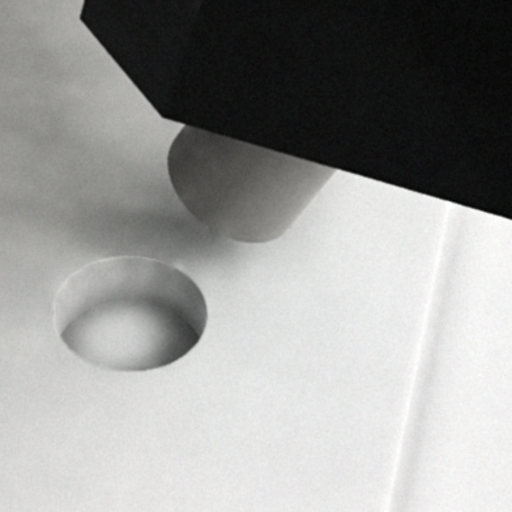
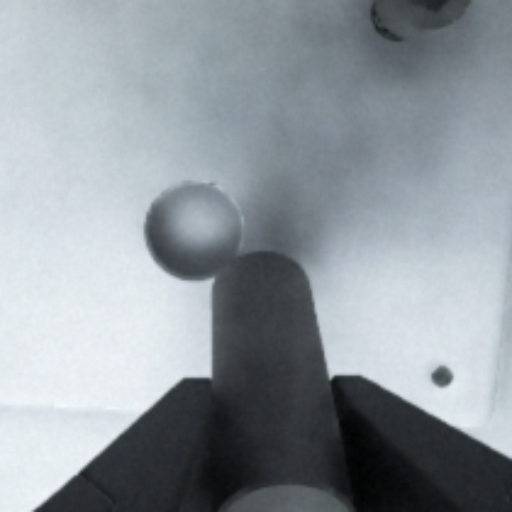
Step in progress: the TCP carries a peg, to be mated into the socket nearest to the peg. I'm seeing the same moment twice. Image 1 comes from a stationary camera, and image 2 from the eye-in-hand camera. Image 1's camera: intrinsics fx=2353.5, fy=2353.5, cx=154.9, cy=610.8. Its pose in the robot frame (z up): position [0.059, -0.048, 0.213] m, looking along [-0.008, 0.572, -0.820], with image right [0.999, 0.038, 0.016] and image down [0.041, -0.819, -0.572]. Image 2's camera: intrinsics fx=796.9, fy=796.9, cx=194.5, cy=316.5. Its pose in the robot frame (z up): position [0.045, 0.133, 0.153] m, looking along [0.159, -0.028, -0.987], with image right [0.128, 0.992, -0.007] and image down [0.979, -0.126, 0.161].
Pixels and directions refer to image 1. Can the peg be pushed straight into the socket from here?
No. Swing the peg's rear end 25° left and 4° to the far side, pivoting on its leading end. Move the peg 10.7 mm left and 9.4 mm to the near side. Then guide it straight in.

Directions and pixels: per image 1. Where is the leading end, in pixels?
(230, 185)

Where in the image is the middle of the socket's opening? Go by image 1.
(130, 312)

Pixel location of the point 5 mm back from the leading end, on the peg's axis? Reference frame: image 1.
(251, 158)

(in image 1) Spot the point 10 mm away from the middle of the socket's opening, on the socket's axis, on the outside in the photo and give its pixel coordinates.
(130, 250)

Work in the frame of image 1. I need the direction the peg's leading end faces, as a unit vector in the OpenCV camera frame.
[-0.43, 0.45, 0.78]

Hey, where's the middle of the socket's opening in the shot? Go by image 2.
(194, 231)

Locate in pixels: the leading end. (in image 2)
(260, 292)

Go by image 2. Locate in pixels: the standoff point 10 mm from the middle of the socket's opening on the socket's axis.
(194, 234)

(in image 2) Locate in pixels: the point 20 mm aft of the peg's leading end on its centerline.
(268, 369)

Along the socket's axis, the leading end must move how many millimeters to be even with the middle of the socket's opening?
10.9 mm

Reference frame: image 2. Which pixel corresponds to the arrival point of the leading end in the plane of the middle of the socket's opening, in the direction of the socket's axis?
(256, 284)

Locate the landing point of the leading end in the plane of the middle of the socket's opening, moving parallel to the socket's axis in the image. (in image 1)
(226, 253)

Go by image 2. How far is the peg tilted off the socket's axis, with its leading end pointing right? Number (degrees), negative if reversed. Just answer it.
0

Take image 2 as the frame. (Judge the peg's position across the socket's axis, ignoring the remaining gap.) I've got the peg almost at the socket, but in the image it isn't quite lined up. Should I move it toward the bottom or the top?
top
